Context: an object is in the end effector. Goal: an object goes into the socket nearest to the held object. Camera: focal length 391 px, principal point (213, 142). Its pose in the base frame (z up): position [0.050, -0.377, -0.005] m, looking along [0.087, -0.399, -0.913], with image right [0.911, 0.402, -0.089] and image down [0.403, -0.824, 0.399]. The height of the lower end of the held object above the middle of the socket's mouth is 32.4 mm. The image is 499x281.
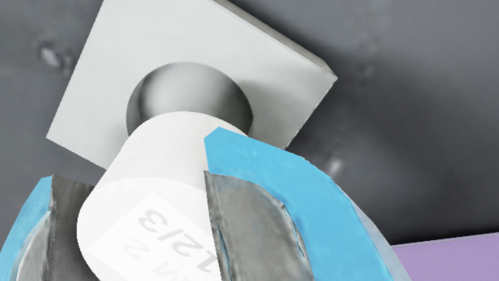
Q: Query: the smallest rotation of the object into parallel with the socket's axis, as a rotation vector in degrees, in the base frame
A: [-9, 3, 0]
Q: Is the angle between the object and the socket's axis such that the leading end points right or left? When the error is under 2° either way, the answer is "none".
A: Right
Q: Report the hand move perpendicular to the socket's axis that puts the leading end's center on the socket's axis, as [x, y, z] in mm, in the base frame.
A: [-7.0, 0.2, 0.0]
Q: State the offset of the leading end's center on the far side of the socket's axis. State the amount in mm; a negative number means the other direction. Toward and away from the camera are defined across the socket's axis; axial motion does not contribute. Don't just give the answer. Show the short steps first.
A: Leading end at (195, 181), socket at (189, 125)
Gap along the axis ≈ 32.4 mm
Pushed straight in, it lands at (207, 134)
Its miss has a component of 2.3 px farther from the camera
Scale that way ≈ 2.72 px/mm
Offset = 2.3 / 2.72 = 0.8 mm
Answer: 0.8
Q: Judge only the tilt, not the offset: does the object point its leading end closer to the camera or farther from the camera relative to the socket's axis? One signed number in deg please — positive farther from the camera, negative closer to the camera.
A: -8
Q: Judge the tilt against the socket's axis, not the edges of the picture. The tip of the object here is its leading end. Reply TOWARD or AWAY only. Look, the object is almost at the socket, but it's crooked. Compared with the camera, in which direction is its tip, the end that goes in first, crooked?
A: TOWARD
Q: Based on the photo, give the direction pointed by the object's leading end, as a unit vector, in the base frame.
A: [0.05, 0.15, -0.99]
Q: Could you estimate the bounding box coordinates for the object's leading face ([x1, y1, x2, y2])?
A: [121, 110, 273, 240]
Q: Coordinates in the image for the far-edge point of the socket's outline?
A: (171, 179)
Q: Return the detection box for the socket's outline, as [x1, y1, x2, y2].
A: [126, 61, 253, 182]
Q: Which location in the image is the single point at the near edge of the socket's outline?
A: (208, 65)
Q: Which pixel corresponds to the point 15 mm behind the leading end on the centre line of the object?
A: (179, 219)
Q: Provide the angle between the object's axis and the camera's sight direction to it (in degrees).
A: 38
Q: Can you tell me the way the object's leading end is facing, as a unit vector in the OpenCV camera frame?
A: [0.19, -0.50, 0.85]
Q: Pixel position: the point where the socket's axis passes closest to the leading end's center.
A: (170, 170)
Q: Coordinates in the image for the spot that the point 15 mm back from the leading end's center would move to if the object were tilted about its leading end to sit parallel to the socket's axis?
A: (186, 213)
